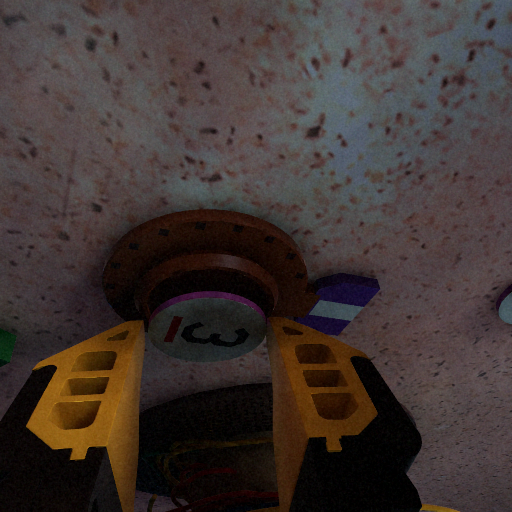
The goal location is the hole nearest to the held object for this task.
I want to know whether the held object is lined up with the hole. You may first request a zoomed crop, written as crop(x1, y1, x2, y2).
crop(90, 190, 330, 430)
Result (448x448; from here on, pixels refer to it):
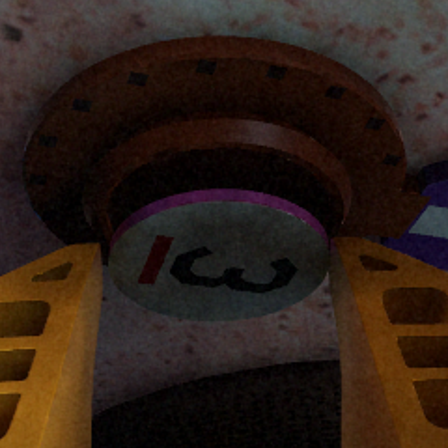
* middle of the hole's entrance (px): (219, 221)
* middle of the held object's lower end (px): (220, 252)
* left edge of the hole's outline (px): (101, 225)
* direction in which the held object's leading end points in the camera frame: [-0.07, -0.76, 0.65]
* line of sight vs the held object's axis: 57°
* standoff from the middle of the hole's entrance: 4.9 mm
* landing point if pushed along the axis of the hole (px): (219, 230)
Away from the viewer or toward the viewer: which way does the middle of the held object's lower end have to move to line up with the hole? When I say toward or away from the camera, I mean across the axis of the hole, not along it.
toward
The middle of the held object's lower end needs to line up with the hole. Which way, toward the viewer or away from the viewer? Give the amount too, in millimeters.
2.8 mm toward
